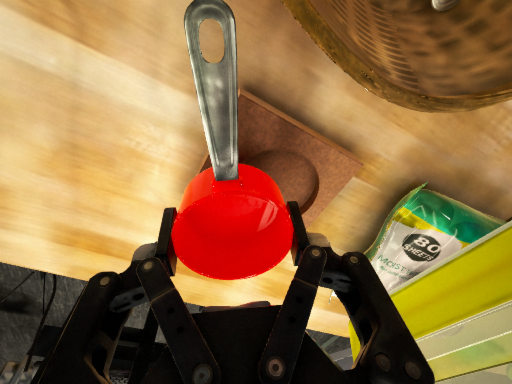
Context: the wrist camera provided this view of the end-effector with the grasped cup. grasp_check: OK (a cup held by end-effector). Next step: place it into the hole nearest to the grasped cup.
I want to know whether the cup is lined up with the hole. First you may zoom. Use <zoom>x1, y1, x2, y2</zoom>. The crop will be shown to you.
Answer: <zoom>90, 90, 380, 380</zoom>
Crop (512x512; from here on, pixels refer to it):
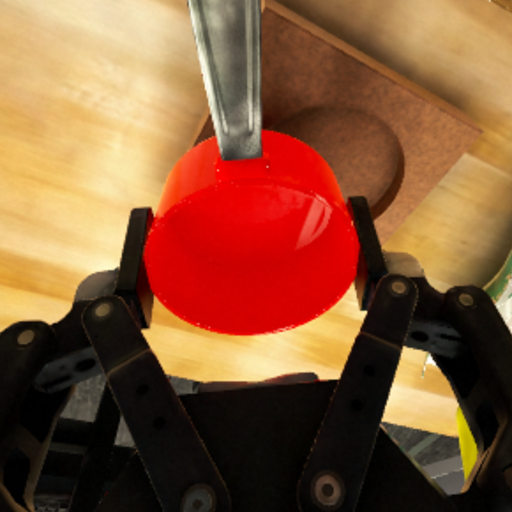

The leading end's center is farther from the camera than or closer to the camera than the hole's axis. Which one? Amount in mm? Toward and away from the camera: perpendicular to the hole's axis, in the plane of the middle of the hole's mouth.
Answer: Closer, 7.3 mm

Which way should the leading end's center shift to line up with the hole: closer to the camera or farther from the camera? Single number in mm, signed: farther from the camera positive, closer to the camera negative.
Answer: 7.3

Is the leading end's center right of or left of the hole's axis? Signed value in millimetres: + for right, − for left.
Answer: -32.4

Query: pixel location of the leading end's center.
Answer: x=252, y=205

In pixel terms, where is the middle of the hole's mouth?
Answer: x=325, y=178

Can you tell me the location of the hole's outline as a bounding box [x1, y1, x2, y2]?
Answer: [244, 103, 404, 239]

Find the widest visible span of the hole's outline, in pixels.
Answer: 162 px

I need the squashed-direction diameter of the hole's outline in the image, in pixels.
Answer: 133 px

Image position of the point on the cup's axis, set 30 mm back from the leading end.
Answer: x=254, y=257

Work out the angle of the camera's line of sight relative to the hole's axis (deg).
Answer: 35.0°

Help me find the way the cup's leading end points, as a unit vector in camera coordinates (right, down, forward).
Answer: [-0.09, -0.56, 0.82]

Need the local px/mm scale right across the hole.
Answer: 2.2

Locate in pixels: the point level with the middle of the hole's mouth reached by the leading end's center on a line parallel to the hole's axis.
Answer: x=252, y=174
